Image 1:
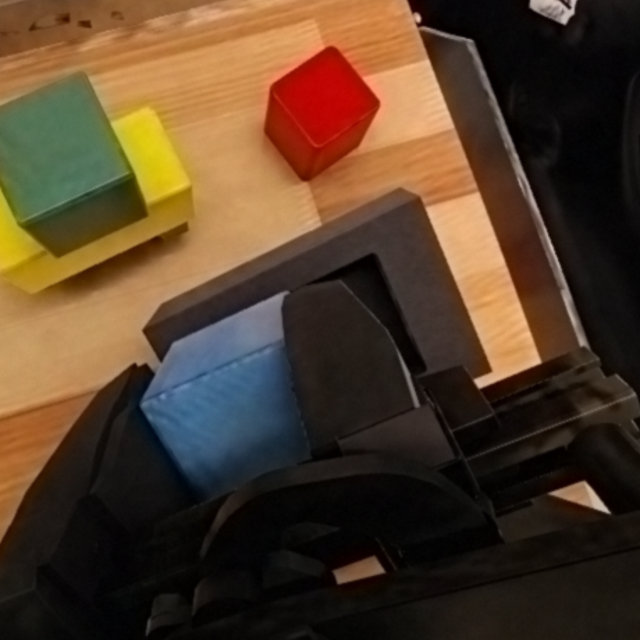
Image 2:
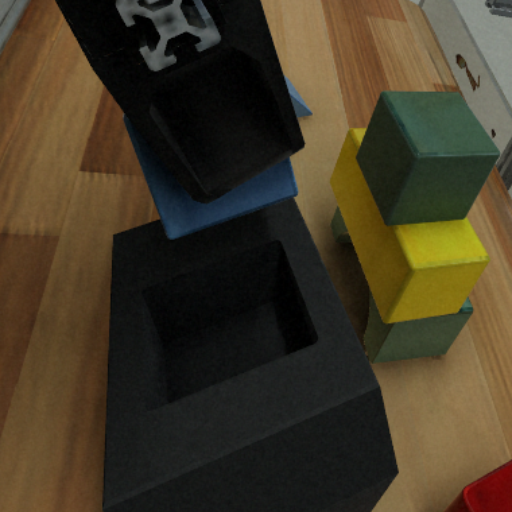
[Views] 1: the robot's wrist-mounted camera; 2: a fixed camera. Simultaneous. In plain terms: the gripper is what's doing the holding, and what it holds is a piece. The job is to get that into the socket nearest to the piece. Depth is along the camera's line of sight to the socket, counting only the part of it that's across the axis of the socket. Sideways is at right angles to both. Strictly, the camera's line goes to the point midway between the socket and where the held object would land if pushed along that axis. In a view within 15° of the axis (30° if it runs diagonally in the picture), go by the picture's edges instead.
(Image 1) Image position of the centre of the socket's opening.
[338, 341]
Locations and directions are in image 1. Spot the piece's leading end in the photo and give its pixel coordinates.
[257, 370]
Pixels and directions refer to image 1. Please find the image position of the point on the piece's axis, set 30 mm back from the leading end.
[247, 440]
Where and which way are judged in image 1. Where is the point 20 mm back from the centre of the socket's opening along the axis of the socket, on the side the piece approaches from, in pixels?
[346, 372]
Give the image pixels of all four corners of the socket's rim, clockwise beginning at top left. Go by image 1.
[246, 311], [375, 251], [429, 370], [304, 421]
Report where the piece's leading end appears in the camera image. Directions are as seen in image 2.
[227, 186]
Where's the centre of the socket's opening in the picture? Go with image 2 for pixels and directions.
[223, 313]
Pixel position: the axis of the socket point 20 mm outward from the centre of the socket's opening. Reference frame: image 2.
[198, 240]
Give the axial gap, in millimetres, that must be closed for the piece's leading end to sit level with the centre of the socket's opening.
19.2 mm
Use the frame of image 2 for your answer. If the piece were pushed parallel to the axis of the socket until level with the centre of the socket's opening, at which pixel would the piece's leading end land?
[246, 250]
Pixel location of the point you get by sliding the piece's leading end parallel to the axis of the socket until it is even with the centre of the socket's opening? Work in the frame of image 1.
[261, 341]
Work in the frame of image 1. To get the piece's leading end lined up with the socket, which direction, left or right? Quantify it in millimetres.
Right, 19.5 mm
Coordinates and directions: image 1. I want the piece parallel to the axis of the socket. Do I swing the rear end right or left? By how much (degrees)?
Right, 1°
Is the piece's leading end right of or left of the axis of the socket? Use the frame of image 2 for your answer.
Right
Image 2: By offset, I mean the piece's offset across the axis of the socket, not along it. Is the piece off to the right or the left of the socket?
It's off to the right.
